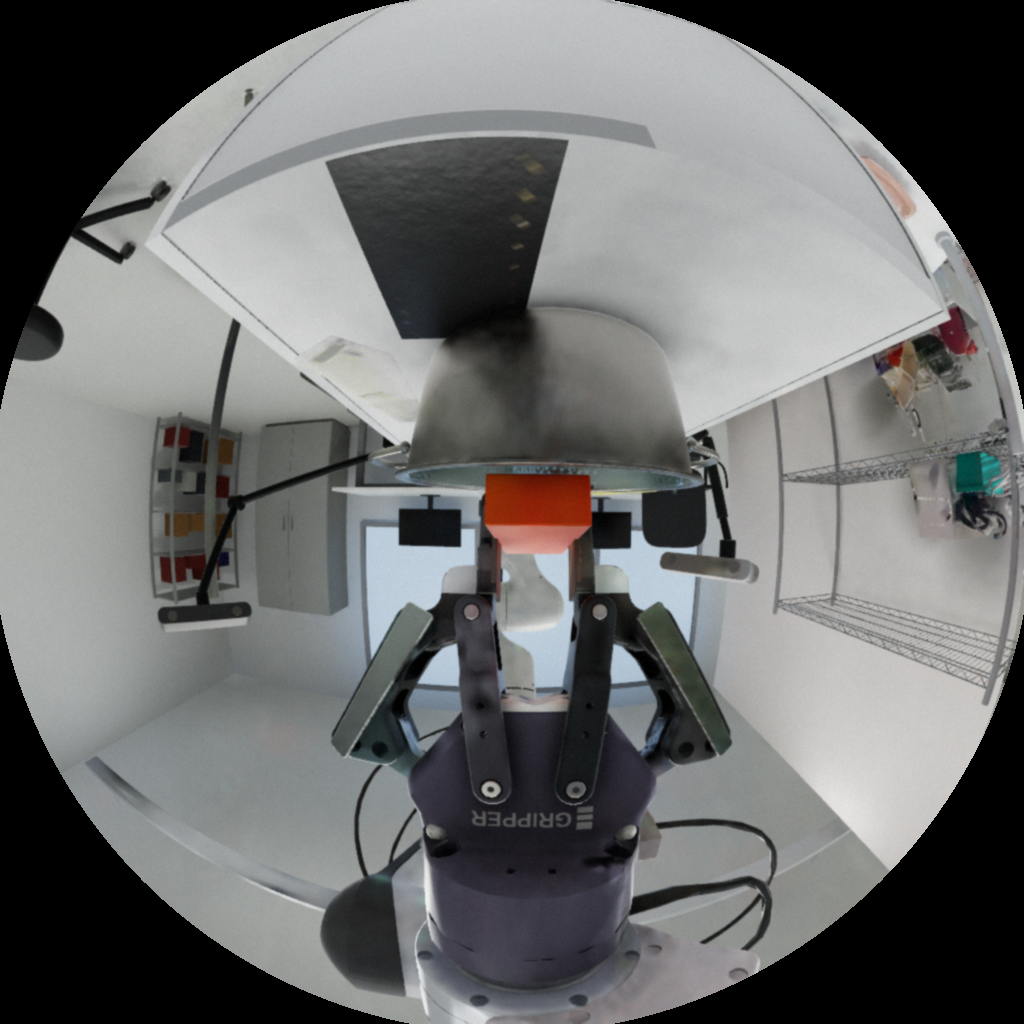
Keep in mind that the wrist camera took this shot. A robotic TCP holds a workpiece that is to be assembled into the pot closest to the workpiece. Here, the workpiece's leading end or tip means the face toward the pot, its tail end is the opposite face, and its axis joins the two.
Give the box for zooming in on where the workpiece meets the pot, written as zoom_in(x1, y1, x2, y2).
zoom_in(220, 260, 810, 850)
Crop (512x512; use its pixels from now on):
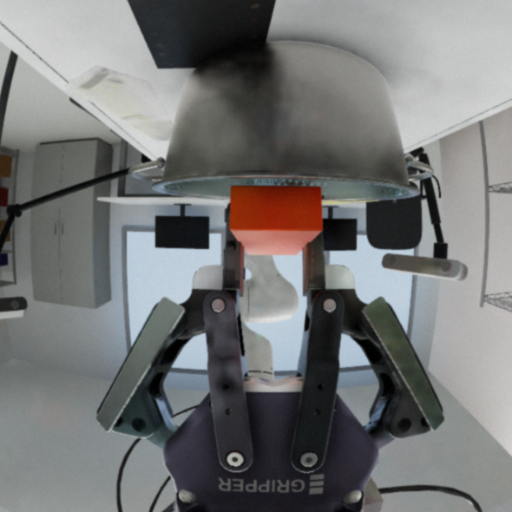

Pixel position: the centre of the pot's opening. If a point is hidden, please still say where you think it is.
(285, 193)

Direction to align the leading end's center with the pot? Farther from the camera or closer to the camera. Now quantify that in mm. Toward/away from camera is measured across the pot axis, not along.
Unclear from this view: somewhere between 4.0 mm closer and 16.0 mm farther. A closer look or another angle would help.

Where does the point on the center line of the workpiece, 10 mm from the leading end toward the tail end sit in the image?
(273, 236)

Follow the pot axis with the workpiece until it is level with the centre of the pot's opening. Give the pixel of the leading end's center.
(273, 191)

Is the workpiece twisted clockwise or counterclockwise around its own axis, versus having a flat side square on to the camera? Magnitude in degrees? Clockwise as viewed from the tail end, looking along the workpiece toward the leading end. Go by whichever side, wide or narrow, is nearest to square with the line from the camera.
Clockwise, 1 degree

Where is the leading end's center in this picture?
(273, 214)

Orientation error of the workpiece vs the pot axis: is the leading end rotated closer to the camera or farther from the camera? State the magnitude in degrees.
Farther, 11 degrees

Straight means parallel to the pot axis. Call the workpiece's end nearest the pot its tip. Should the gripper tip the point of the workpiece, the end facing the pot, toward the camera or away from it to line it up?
Toward the camera
